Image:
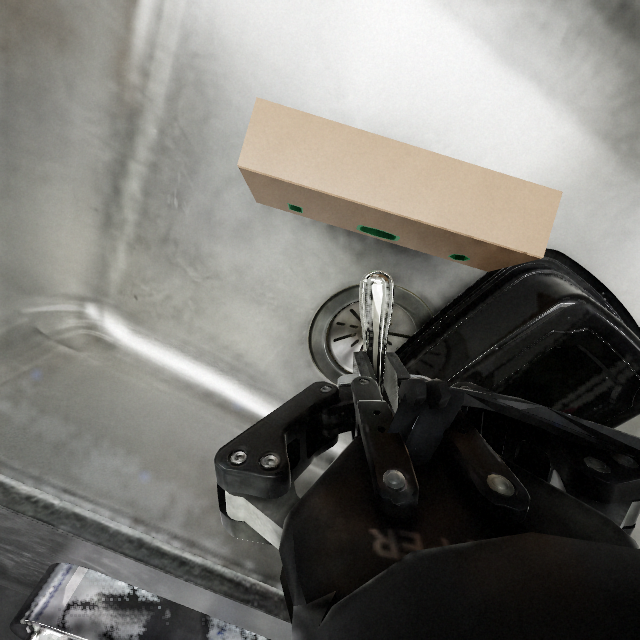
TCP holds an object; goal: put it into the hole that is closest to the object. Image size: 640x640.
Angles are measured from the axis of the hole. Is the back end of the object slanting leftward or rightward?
It slants rightward.

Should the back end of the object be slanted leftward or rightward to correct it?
It should be slanted leftward.

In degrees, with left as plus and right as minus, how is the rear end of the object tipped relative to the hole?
-15°

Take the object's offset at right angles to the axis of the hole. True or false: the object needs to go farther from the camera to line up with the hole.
False

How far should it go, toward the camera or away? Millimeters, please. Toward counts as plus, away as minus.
+4.1 mm

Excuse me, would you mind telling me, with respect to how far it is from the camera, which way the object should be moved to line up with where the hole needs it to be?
Nearer the camera

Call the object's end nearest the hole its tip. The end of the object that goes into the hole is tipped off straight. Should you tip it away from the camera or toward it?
away

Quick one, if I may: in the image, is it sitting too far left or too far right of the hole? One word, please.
right
